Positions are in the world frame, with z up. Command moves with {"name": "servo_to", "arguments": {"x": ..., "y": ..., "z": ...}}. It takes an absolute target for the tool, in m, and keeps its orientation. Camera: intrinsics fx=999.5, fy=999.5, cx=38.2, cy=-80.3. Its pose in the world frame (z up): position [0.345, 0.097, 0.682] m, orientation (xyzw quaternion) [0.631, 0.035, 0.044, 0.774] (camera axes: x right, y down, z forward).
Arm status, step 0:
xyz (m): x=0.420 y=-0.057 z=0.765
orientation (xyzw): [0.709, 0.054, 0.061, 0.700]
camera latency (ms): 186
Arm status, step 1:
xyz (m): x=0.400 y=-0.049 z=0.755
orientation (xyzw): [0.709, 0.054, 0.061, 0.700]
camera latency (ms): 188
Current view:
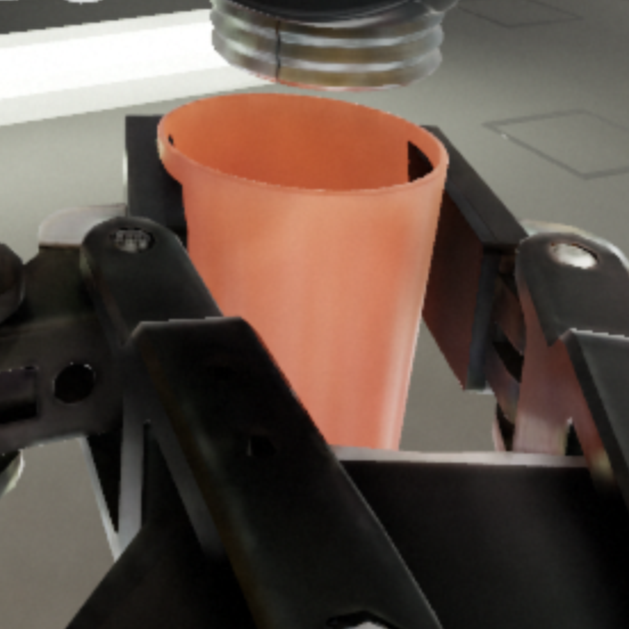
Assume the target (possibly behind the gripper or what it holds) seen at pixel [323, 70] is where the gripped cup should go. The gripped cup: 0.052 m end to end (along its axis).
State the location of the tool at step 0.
x=0.420 y=-0.057 z=0.765
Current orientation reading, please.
[0.709, 0.054, 0.061, 0.700]
